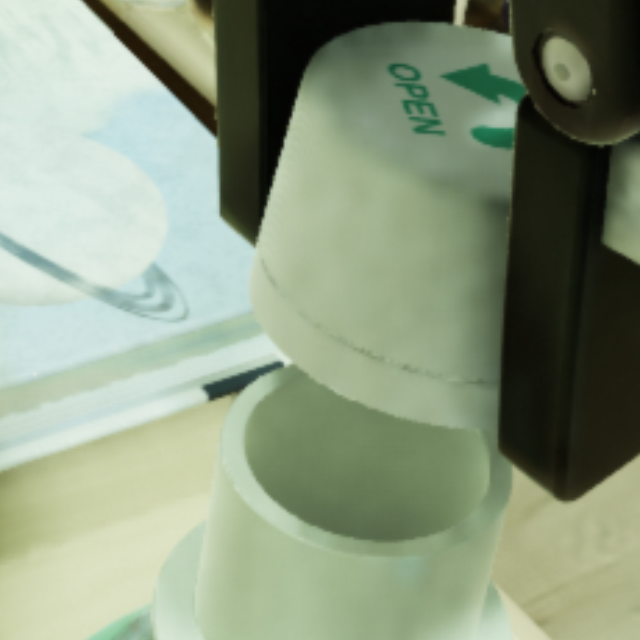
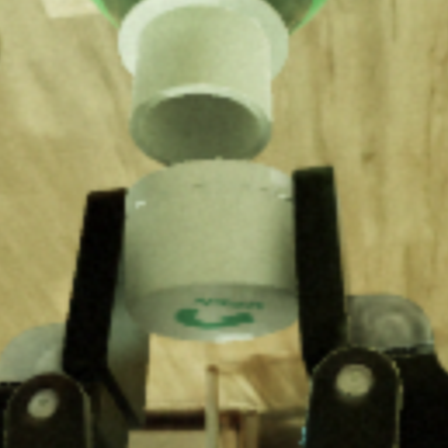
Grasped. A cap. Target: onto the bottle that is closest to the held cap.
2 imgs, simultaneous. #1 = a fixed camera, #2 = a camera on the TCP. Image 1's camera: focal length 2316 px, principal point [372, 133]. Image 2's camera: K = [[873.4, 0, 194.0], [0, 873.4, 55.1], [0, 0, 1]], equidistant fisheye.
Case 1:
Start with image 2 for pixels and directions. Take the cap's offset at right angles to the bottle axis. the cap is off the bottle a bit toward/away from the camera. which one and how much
away, 5.2 mm

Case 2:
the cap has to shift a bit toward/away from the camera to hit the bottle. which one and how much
toward, 5.2 mm

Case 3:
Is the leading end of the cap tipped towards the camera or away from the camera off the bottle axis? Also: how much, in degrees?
6° towards
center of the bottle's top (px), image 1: [367, 451]
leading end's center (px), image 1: [427, 318]
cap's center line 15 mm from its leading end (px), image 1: [469, 166]
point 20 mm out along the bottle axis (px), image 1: [405, 265]
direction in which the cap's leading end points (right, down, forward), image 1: [-0.22, 0.86, 0.47]
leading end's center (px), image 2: [213, 202]
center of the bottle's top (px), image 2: [200, 132]
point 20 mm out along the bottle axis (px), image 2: [197, 230]
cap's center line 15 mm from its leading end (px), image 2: [216, 283]
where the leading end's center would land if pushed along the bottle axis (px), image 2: [215, 150]
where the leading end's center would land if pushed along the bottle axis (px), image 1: [405, 418]

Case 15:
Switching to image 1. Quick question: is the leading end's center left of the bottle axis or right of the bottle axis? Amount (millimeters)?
2.6 mm right

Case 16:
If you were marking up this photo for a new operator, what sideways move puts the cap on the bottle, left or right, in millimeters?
Left, 2.6 mm
